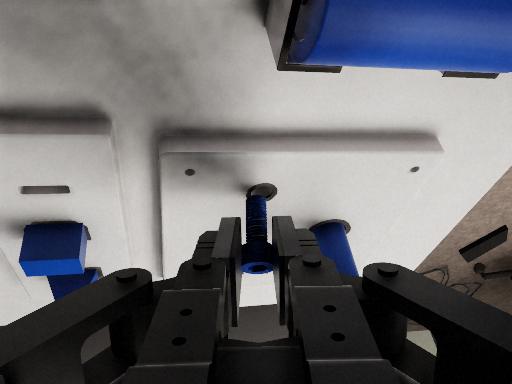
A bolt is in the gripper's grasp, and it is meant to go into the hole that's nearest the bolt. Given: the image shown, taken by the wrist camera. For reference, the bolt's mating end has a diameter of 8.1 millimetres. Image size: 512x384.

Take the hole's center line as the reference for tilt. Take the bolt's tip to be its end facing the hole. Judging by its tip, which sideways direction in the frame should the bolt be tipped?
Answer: Left
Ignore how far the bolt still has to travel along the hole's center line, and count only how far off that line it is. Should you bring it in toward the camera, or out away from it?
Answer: Out away from it
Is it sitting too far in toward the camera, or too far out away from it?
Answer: Too far in toward the camera
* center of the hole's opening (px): x=261, y=193
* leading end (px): x=255, y=199
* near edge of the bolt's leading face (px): x=254, y=194
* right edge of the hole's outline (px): x=272, y=191
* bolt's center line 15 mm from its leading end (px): x=256, y=234
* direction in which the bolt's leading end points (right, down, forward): [-0.02, -0.86, 0.51]
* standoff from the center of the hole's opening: 3.8 mm
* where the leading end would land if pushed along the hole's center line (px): x=254, y=191
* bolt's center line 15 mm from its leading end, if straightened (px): x=261, y=232
